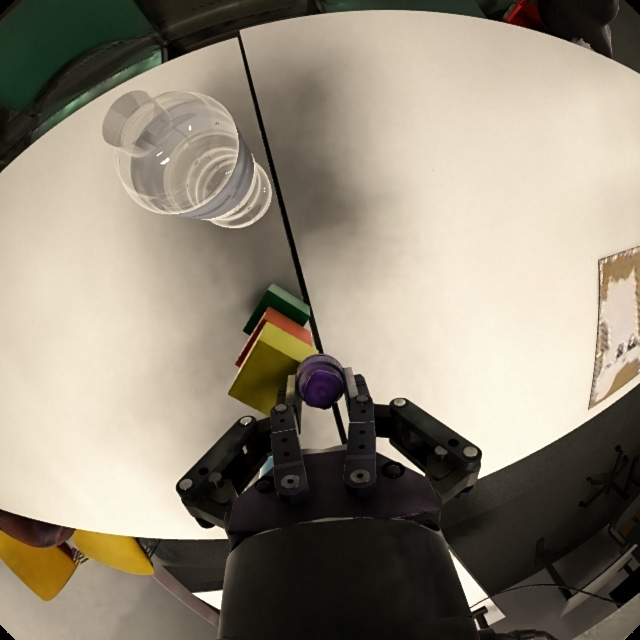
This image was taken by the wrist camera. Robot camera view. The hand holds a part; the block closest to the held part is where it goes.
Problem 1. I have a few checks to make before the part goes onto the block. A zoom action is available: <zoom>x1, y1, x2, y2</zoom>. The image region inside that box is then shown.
<zoom>210, 170, 500, 460</zoom>
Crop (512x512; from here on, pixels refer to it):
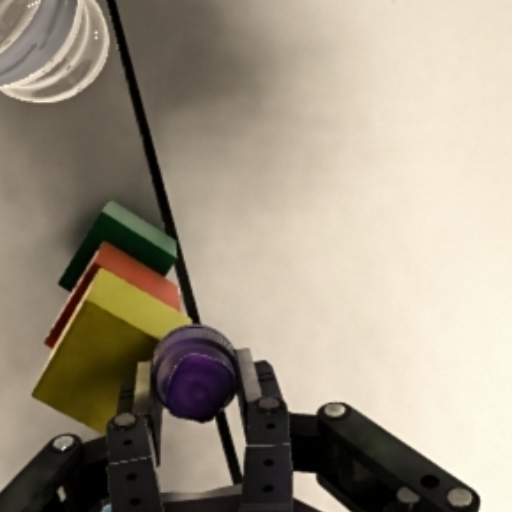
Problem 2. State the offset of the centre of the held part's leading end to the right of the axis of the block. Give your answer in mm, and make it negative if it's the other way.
31.9
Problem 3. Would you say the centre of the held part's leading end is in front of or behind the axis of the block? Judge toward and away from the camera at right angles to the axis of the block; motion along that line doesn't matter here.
In front
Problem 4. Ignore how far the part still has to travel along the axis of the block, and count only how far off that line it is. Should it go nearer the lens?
No
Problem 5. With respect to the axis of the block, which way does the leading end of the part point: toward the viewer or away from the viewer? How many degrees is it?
Away, 4°
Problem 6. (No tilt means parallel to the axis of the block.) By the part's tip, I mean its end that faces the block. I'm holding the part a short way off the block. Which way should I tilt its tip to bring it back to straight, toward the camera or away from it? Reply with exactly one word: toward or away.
toward
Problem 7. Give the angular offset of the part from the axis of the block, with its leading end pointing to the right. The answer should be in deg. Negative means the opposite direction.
2
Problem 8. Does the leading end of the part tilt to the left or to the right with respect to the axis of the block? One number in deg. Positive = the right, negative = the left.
2
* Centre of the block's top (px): x=111, y=380
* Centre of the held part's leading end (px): x=194, y=363
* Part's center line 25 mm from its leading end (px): x=196, y=389
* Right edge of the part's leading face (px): x=236, y=366
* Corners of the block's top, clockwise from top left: x=85, y=297, x=198, y=361, x=135, y=452, x=29, y=396
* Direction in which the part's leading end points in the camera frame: [-0.02, -0.16, 0.99]
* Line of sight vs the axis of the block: 27°
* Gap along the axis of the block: 5.5 mm
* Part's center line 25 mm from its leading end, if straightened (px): x=198, y=394
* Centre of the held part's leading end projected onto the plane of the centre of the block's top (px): x=194, y=357
